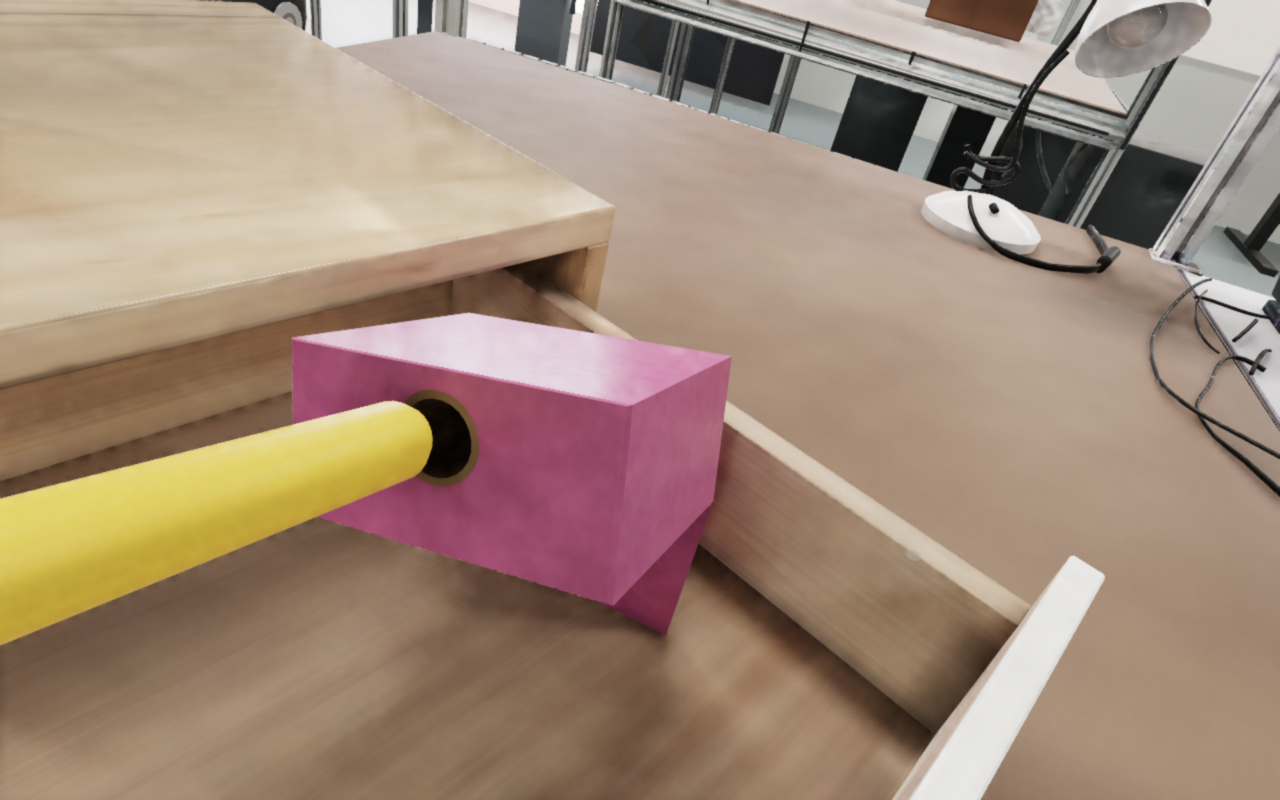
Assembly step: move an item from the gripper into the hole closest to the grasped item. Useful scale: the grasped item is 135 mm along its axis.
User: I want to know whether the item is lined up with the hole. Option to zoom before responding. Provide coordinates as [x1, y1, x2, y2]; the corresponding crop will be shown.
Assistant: [130, 310, 560, 740]
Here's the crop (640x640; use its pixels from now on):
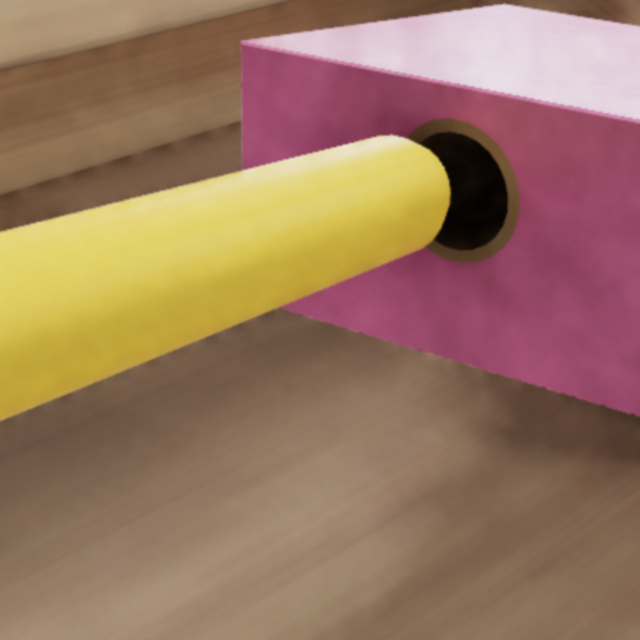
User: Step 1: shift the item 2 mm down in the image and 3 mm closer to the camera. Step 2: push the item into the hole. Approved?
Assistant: Yes. It's already straight, so go ahead.
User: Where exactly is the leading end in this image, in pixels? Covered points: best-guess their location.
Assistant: [411, 187]
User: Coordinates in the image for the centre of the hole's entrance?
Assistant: [455, 192]
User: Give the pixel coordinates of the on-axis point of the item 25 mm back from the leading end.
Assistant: [253, 240]
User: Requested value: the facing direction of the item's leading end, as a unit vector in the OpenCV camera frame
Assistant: [0.37, -0.17, 0.91]
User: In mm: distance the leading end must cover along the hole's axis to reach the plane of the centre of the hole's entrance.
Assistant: 4 mm
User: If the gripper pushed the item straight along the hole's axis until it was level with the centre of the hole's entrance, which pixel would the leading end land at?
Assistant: [432, 180]
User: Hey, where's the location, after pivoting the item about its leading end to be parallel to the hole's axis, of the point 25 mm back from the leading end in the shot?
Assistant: [253, 243]
